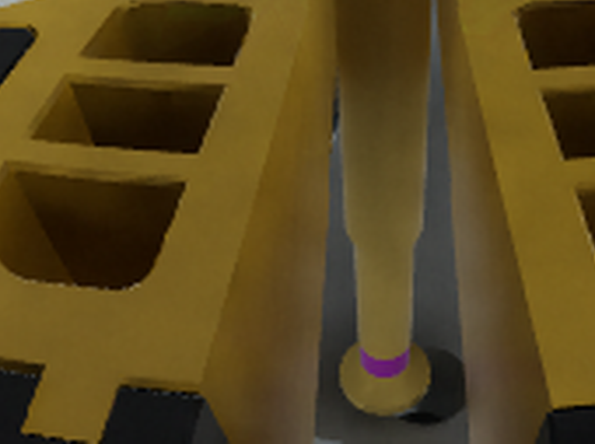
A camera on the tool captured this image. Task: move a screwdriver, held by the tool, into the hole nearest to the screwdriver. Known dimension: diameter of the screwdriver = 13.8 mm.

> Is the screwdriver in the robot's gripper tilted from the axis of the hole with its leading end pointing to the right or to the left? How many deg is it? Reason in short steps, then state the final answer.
Leading end at (384, 380)
50 mm back along its center line: (384, 219)
If it were straight, that would be at (383, 244)
The difference has a component of 0.4 px to the left
At about 8.3 px/mm, that's 0.4 / 8.3 = 0.0 mm
Its tail end leans asin(0.0 / 50) = 0° that way
Answer: 0°

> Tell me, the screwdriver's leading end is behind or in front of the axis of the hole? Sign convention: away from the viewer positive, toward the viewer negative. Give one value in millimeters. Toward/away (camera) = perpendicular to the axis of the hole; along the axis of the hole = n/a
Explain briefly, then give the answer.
Leading end at (384, 380), hole at (425, 385)
Gap along the axis ≈ 3.5 mm
Pushed straight in, it lands at (385, 387)
Its miss has a component of 2.8 px toward the viewer
Scale that way ≈ 5.3 px/mm
Offset = 2.8 / 5.3 = 0.5 mm
Answer: -0.5

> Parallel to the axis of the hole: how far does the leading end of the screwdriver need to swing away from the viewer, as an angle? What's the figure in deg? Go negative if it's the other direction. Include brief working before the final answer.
If it were straight, the screwdriver would be seen about 20° from end-on
It's seen about 25° from end-on
Its tail end leans 25 - 20 = 5° away from the viewer, so its leading end points toward the viewer
Answer: 5

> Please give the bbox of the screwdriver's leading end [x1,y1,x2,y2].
[340, 344, 429, 417]
